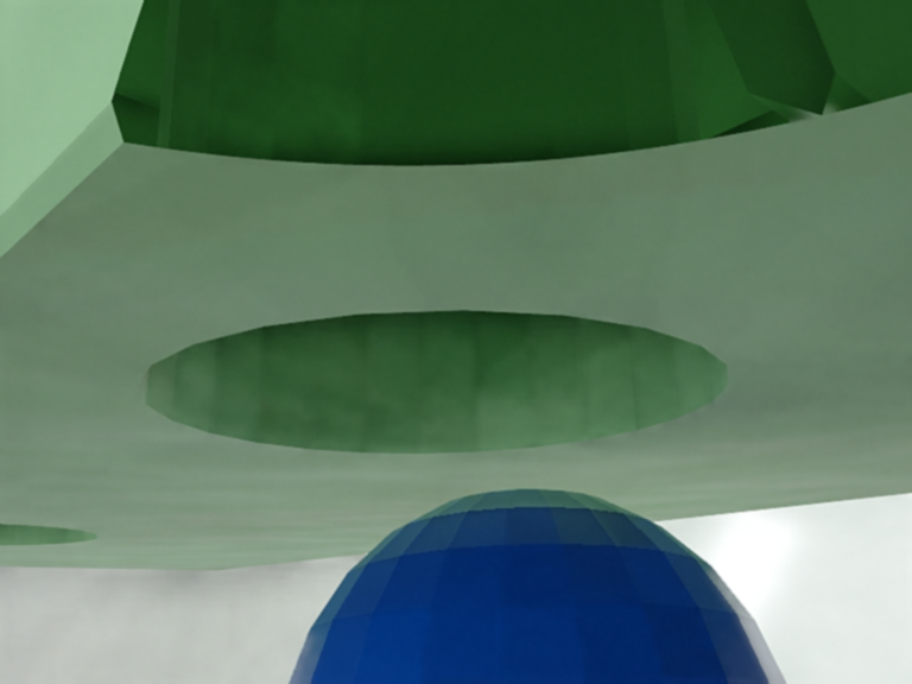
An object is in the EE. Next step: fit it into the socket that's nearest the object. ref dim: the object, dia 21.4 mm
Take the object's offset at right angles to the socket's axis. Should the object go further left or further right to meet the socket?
left

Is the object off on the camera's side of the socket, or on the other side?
the other side

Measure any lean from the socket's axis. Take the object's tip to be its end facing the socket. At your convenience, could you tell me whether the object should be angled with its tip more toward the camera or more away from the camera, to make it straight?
Toward
